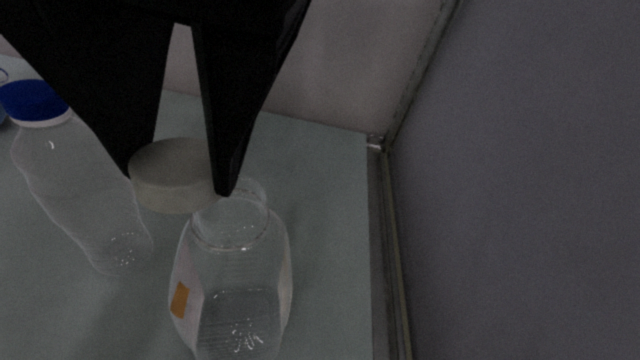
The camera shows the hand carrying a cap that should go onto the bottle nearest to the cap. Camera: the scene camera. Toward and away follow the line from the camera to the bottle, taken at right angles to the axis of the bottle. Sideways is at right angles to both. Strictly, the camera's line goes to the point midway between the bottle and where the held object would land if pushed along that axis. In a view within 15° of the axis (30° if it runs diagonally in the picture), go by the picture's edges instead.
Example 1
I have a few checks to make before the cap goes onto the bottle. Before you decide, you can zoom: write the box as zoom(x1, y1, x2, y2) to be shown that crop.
zoom(20, 40, 320, 340)
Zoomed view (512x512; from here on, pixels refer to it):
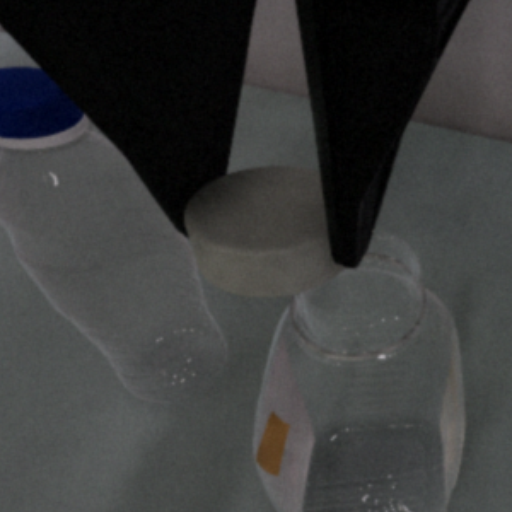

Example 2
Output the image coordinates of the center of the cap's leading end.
[281, 245]

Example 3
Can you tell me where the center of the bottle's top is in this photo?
[357, 269]

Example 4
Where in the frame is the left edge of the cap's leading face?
[196, 255]

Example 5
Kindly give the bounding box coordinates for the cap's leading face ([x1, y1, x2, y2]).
[197, 204, 356, 297]

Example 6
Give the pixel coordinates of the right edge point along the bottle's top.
[418, 258]

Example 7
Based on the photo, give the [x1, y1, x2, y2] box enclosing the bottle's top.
[291, 227, 419, 319]

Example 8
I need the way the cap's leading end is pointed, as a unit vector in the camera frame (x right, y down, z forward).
[-0.18, 0.77, 0.61]

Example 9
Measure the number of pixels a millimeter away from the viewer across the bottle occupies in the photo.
2.5

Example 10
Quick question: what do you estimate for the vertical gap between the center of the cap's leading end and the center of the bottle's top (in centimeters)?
0.29 cm

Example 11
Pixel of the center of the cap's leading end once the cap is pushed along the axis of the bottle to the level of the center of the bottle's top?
[283, 252]

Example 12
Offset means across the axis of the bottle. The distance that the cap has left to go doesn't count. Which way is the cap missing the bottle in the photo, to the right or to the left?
It's missing it to the left.

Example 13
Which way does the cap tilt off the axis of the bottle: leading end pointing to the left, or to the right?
left

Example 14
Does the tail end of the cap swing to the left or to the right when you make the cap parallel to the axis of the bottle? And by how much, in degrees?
left, 3°

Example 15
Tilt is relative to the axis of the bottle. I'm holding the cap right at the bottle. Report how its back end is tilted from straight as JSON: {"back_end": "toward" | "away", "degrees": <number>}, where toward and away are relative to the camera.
{"back_end": "away", "degrees": 5}

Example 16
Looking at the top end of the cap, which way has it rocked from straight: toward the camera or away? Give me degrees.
Away from the camera, 5°

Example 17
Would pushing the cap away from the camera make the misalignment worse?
Yes

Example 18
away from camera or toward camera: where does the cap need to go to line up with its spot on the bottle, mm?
toward camera, 12.0 mm

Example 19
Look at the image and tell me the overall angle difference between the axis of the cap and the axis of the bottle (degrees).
6°
